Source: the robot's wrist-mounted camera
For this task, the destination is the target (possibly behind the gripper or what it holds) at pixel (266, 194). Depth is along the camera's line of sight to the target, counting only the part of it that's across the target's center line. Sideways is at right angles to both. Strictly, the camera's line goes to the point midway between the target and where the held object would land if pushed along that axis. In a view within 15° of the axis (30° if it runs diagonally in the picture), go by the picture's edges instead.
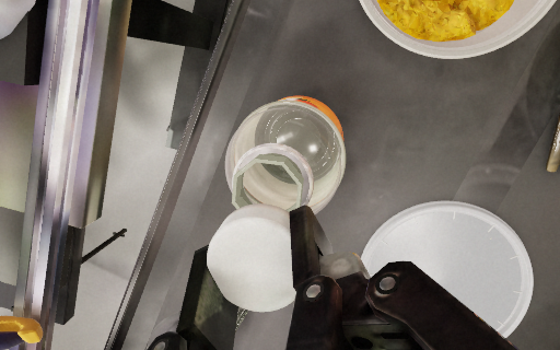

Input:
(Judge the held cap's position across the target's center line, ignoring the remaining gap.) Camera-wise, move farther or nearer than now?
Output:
Nearer
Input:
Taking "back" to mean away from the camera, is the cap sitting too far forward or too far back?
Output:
too far back
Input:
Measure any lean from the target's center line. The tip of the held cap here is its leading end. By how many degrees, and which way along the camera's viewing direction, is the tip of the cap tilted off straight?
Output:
3.1° toward the camera
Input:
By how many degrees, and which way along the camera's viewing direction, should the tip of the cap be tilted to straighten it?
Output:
3.1° away from the camera
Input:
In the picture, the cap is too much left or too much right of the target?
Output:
Too much right
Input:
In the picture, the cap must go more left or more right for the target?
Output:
More left
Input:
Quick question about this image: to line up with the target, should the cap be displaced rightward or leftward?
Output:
It should be displaced leftward.
